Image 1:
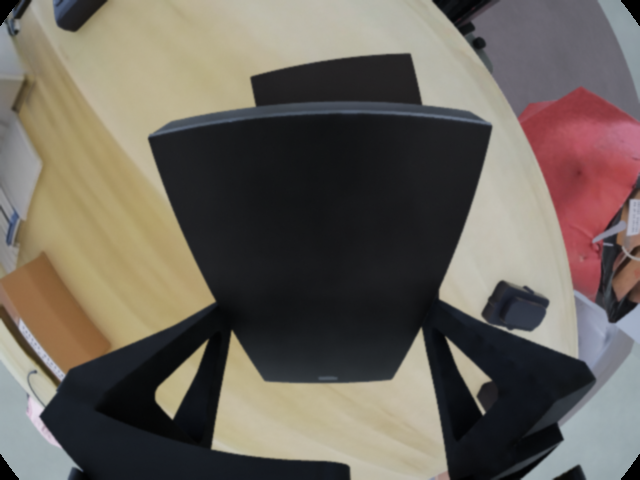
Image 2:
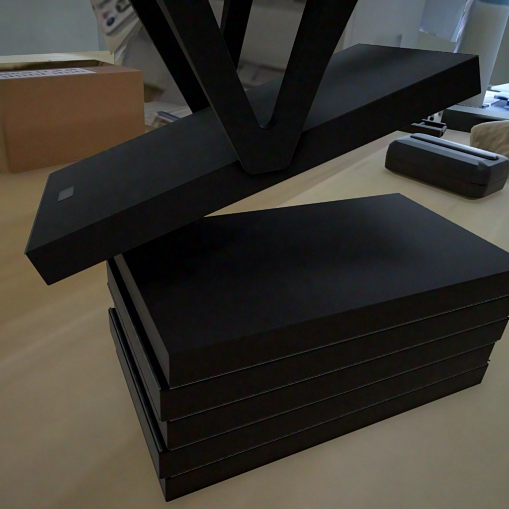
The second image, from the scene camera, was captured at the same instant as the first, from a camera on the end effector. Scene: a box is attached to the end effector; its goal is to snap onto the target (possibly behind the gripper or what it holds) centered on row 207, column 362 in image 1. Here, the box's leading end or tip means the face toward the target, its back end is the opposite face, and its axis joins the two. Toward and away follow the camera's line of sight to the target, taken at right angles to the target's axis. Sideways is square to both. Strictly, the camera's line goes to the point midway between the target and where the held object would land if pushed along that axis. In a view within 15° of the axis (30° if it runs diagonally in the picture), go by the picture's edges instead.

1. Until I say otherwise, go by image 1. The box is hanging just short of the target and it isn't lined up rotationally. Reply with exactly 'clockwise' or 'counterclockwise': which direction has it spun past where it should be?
clockwise
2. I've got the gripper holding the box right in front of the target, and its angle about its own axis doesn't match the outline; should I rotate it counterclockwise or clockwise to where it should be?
Rotate it 9° counterclockwise.
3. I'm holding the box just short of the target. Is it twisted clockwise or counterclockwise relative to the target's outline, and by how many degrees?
Clockwise, 9 degrees.
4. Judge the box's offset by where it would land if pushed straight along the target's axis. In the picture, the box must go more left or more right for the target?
More right
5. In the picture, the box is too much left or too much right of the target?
Too much left
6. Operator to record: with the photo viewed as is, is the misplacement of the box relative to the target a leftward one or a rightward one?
Leftward
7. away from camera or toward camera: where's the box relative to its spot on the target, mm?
away from camera, 23.6 mm
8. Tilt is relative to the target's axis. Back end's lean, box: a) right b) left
b
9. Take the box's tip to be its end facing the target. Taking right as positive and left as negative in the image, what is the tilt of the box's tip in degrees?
10°
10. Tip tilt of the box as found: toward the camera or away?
As found, the tip is tilted 21° toward the camera.
